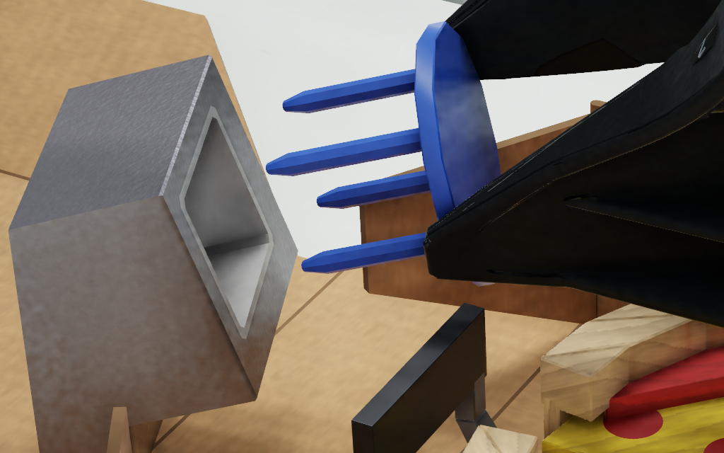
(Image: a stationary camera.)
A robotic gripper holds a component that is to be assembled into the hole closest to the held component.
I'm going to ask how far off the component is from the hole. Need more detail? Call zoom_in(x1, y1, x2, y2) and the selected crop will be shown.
zoom_in(90, 0, 530, 440)
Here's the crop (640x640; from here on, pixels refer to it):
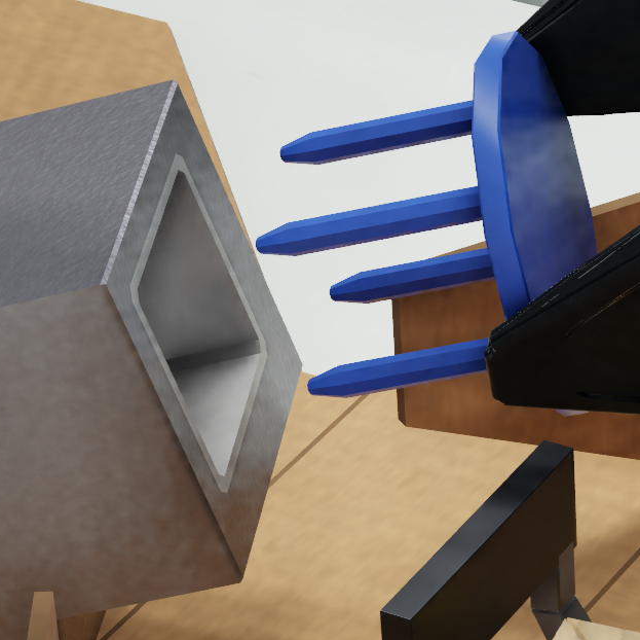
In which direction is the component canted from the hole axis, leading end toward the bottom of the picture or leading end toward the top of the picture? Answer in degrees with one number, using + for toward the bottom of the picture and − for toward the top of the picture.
-2
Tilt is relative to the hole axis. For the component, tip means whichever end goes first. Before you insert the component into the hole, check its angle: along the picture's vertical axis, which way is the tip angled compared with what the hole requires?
Up
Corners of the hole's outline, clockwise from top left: [180, 164], [262, 347], [222, 482], [135, 294]
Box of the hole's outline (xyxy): [135, 164, 262, 482]
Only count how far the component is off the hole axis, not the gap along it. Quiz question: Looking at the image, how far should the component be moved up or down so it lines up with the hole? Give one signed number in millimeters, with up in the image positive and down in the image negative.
-4 mm
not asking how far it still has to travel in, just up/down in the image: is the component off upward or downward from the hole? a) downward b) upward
b
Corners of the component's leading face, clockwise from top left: [279, 142], [334, 296], [310, 401], [252, 243]
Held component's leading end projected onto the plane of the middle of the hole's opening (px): [188, 294]
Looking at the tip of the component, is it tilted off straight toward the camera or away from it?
Toward
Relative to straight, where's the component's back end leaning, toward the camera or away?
It's leaning away from the camera.
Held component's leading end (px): [295, 270]
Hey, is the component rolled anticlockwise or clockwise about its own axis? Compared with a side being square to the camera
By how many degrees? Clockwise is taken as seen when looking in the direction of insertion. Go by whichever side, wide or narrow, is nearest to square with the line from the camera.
Anticlockwise, 30°
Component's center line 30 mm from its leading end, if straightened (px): [494, 225]
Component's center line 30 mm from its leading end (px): [498, 231]
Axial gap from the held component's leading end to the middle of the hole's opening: 16 mm
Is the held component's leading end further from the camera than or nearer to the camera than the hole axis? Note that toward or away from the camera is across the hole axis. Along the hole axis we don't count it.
Nearer
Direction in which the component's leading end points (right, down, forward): [-0.95, 0.18, 0.25]
